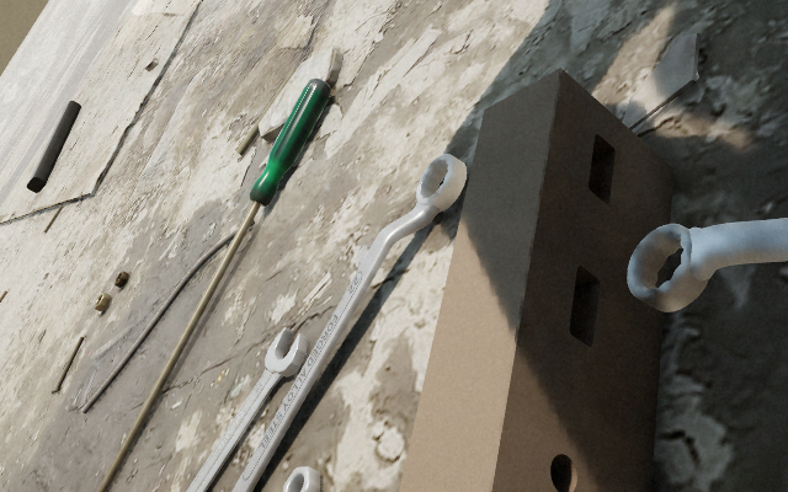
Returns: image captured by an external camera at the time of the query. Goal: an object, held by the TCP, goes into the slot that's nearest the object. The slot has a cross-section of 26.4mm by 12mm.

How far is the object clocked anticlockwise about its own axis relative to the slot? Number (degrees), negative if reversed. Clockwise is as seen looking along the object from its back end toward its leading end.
2

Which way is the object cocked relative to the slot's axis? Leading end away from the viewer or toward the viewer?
Away

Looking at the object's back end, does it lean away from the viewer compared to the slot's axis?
No

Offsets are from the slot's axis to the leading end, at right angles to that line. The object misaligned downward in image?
No

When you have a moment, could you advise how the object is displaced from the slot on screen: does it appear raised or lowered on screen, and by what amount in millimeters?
Raised, 2.4 mm

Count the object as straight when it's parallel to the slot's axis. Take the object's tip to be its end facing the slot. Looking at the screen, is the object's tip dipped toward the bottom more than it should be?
Yes

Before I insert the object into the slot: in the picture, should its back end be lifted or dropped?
Dropped
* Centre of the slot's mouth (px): (585, 305)
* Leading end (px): (636, 282)
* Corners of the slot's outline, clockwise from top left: (577, 263), (600, 280), (592, 348), (568, 332)
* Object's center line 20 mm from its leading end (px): (688, 259)
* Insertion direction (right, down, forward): [-0.64, 0.28, 0.72]
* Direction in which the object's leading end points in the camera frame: [-0.56, 0.38, 0.73]

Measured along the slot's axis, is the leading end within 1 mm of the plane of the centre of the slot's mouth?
No
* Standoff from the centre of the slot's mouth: 20.9 mm
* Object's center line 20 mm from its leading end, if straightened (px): (692, 265)
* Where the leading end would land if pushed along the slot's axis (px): (584, 298)
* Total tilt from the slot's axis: 7 deg
